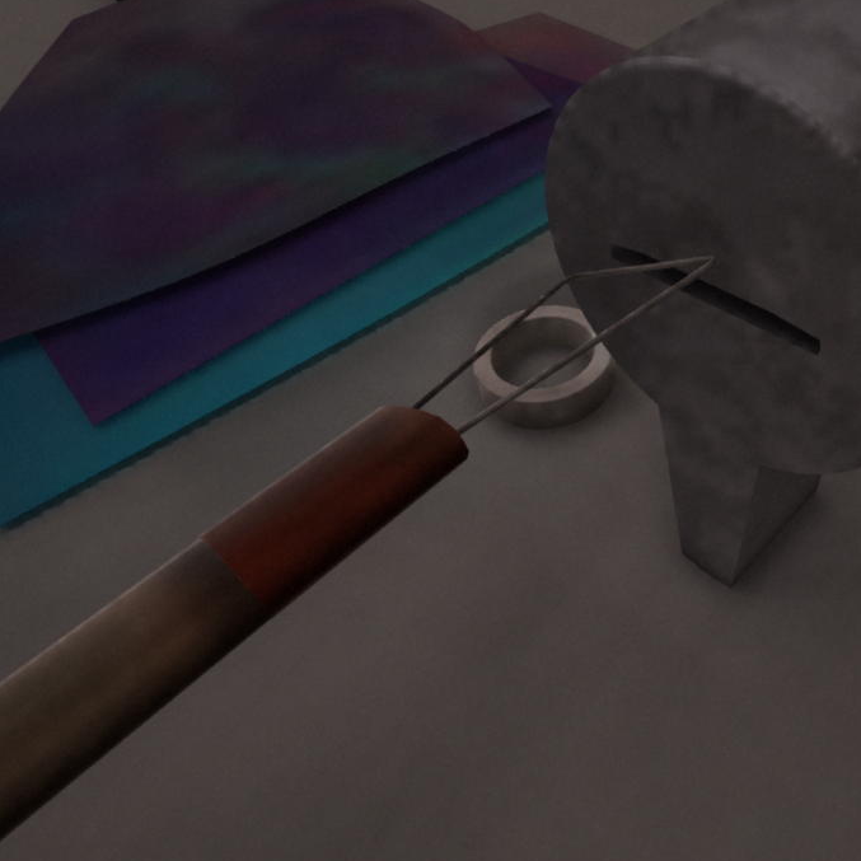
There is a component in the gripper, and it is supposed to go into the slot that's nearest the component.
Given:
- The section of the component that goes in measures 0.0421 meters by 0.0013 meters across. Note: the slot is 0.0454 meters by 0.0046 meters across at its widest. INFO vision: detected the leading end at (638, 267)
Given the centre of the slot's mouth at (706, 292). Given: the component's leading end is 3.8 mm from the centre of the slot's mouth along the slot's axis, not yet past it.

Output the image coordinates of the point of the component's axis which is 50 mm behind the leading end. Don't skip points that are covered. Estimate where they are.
(421, 435)

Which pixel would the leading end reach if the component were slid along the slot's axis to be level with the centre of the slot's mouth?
(652, 256)

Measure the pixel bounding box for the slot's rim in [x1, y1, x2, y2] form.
[610, 246, 820, 349]

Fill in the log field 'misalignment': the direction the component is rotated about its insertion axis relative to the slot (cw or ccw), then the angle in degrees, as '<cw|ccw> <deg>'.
ccw 29

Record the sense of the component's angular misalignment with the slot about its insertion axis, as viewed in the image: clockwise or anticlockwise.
anticlockwise

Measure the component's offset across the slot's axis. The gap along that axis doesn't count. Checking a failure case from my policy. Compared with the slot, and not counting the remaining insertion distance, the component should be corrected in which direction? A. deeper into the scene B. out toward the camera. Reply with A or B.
B

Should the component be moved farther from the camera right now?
No

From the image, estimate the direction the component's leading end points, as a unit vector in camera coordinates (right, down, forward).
[0.67, -0.57, 0.47]

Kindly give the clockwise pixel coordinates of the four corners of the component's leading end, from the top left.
(571, 273), (720, 253), (722, 258), (573, 277)

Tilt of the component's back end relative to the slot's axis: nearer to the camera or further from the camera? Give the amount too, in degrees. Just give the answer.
nearer, 1 deg

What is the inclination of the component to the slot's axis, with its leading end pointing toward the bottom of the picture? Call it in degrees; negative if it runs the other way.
0

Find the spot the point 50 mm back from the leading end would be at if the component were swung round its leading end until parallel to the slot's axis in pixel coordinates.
(419, 434)
